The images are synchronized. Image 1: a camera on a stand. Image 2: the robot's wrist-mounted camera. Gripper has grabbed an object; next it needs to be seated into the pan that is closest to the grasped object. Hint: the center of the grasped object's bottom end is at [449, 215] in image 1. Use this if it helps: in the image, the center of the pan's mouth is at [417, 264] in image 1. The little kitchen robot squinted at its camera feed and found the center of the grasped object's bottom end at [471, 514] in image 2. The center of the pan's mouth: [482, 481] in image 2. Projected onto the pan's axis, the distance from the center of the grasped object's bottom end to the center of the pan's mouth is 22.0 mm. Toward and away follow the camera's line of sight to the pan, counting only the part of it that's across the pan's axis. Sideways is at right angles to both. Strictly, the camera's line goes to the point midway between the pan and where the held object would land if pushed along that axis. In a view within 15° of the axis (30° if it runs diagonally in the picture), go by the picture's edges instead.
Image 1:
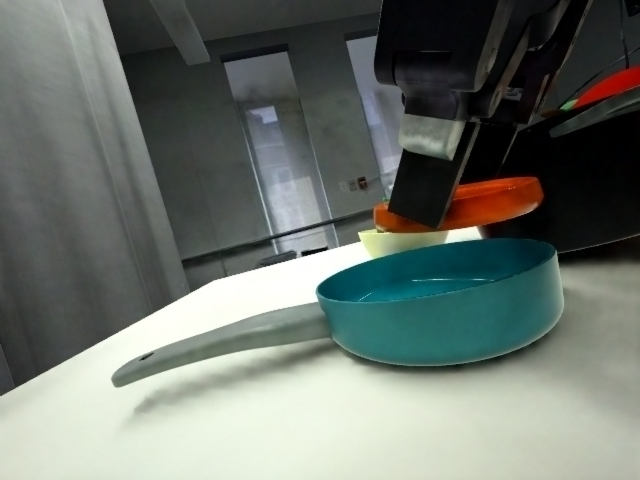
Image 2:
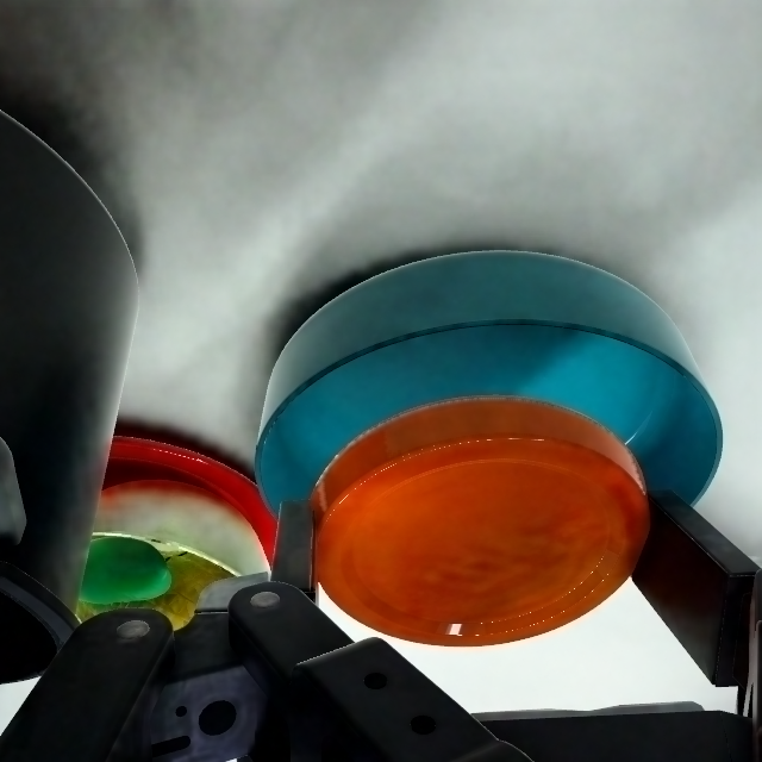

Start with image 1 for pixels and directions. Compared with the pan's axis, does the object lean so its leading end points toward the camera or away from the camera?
away
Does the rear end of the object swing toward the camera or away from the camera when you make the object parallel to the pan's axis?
away
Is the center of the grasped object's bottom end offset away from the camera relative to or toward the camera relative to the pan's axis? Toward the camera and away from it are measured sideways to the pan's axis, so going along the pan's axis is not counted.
toward
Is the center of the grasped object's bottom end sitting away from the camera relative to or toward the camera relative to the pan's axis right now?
toward
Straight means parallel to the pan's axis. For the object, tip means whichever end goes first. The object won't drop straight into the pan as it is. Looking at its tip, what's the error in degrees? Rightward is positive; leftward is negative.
-4°
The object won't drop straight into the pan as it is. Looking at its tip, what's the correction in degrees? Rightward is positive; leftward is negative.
+4°
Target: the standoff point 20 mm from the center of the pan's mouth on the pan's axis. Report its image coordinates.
[409, 228]
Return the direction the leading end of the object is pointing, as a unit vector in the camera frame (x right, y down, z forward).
[0.22, 0.96, 0.17]
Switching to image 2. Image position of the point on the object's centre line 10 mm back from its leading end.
[479, 552]
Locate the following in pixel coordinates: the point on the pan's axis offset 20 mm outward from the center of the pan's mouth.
[489, 551]
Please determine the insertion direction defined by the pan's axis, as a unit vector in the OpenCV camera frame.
[0.01, -0.74, 0.67]
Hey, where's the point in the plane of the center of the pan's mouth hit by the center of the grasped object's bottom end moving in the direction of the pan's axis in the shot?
[465, 433]
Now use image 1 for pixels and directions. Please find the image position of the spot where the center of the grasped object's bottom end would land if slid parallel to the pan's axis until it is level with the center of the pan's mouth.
[459, 257]
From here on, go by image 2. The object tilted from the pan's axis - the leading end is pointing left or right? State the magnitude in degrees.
5° left
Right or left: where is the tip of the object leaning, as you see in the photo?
left
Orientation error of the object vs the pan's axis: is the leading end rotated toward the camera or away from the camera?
away
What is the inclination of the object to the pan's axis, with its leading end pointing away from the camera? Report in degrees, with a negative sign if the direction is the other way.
6
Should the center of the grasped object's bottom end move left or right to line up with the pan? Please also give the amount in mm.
3.1 mm right
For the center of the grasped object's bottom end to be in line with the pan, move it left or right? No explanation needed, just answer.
right
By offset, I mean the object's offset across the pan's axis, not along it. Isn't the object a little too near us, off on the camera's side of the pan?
Yes
